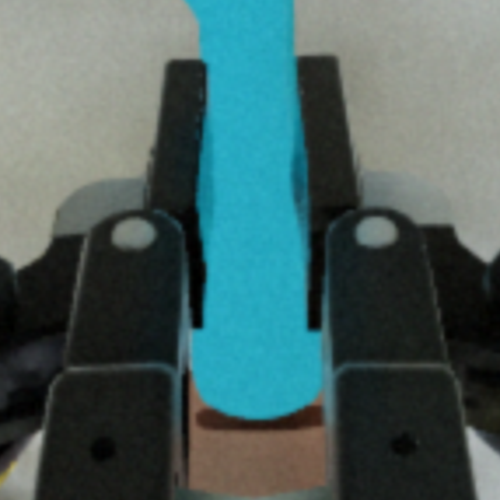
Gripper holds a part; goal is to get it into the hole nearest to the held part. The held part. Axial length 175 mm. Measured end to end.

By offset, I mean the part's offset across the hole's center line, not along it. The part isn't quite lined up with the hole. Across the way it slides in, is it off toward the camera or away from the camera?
toward
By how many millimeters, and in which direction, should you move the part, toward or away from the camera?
3.1 mm away from the camera
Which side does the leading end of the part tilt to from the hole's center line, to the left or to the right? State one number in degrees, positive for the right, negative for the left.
0
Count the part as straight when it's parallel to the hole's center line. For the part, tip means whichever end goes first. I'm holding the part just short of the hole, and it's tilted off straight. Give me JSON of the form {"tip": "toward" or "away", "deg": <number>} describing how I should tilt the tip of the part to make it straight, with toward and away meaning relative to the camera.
{"tip": "toward", "deg": 14}
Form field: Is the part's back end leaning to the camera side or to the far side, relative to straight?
The back end leans 14° to the camera side.
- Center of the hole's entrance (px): [263, 418]
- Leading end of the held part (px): [260, 410]
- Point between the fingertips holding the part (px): [255, 106]
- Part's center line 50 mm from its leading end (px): [253, 224]
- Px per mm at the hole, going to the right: 4.9
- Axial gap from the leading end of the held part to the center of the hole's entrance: 4.7 mm
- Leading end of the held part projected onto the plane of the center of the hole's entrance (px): [261, 430]
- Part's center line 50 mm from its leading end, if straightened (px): [254, 183]
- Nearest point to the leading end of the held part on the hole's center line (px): [262, 399]
